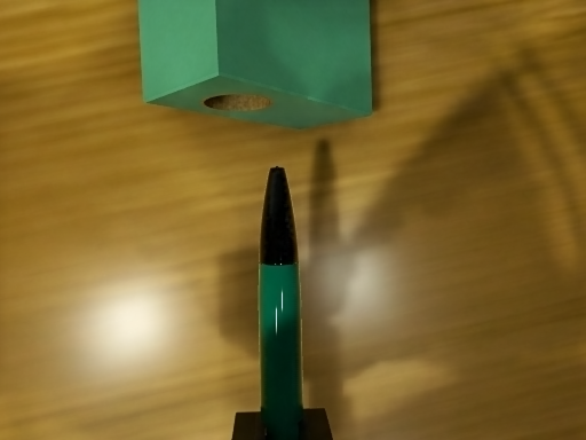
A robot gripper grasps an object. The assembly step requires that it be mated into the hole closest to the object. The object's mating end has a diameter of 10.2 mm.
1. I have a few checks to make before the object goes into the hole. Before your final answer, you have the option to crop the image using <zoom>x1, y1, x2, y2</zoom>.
<zoom>60, 0, 370, 310</zoom>
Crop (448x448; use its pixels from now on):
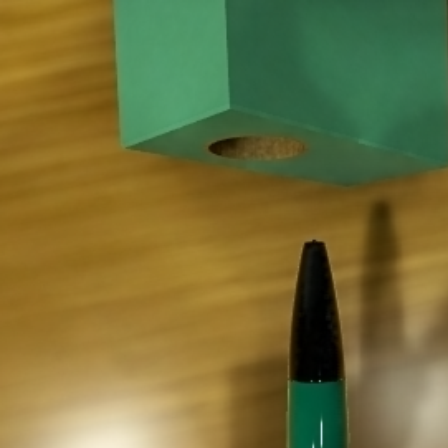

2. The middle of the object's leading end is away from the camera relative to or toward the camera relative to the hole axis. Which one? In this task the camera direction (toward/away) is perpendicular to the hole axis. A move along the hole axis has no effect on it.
Toward

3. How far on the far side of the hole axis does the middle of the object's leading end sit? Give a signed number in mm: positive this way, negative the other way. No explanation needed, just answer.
-4.8

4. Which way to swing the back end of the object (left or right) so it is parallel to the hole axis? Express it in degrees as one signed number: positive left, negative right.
-1

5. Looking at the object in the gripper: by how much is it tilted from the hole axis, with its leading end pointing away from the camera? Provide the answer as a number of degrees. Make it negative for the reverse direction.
-1

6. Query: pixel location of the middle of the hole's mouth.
(257, 149)

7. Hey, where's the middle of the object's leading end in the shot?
(314, 239)

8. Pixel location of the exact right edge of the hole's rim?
(305, 148)

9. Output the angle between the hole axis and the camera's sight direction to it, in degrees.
76°

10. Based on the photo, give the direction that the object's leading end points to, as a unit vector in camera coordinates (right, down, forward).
[-0.02, -1.00, -0.05]

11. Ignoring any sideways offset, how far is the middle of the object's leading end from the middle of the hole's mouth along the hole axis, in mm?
15.9 mm

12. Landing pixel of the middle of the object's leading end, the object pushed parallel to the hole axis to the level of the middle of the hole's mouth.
(310, 140)

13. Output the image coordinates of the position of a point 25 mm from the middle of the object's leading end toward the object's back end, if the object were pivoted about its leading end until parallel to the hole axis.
(319, 393)
